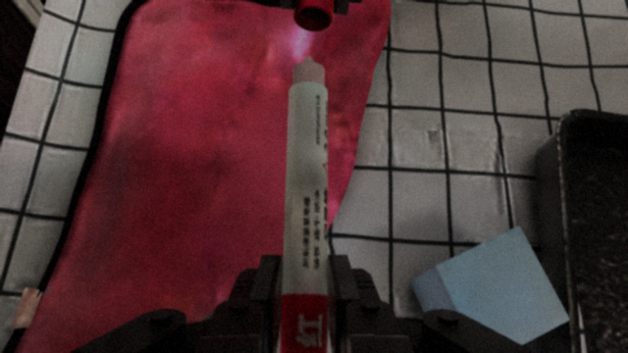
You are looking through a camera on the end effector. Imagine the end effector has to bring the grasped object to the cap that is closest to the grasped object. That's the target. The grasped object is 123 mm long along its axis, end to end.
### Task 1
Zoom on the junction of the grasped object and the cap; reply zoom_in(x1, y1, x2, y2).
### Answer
zoom_in(170, 0, 410, 240)
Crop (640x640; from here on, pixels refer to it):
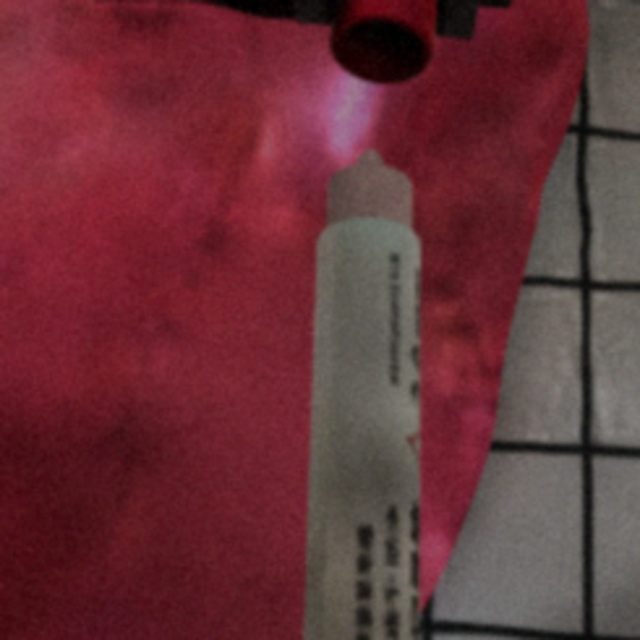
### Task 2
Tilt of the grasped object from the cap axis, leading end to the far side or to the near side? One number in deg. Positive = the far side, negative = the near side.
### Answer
-1
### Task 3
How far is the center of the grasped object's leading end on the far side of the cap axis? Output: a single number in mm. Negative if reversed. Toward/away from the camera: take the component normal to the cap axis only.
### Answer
-1
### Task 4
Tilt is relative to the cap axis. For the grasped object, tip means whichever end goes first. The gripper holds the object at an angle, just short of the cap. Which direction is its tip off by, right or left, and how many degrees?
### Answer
Left, 5 degrees
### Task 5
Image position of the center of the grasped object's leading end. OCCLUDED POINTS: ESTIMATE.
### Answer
(370, 152)
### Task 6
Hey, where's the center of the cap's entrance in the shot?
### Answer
(381, 52)
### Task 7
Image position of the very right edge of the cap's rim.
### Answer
(425, 57)
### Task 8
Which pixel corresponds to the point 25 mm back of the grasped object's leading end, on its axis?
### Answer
(367, 301)
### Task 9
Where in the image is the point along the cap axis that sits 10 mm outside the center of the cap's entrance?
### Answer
(375, 105)
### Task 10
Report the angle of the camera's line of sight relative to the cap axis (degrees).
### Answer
51
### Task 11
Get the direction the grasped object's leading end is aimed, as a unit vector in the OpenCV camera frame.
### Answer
[0.01, -0.95, 0.32]
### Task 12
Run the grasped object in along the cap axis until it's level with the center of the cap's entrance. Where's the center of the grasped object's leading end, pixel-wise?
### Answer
(382, 49)
